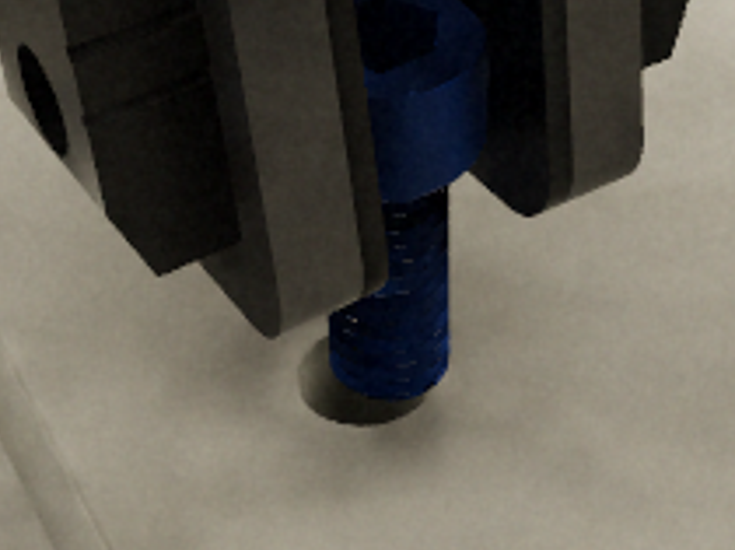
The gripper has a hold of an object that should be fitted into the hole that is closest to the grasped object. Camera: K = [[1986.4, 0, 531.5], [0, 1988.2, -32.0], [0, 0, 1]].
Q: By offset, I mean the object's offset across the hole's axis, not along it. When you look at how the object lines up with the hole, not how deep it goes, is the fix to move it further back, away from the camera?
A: Yes

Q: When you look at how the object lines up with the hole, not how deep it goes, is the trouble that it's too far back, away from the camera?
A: No

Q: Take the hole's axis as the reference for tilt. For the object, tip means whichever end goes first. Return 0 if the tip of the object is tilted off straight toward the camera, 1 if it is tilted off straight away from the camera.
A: 1

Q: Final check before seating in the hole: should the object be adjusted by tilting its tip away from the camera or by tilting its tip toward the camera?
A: It should be adjusted by tilting its tip 2° toward the camera.
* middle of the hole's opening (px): (365,373)
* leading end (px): (389,360)
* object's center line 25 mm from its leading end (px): (381,51)
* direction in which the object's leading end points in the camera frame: [-0.02, 0.82, 0.57]

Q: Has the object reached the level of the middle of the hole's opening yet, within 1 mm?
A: no
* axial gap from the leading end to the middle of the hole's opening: 4.3 mm
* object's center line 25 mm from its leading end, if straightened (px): (381,42)
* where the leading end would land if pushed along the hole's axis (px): (391,407)
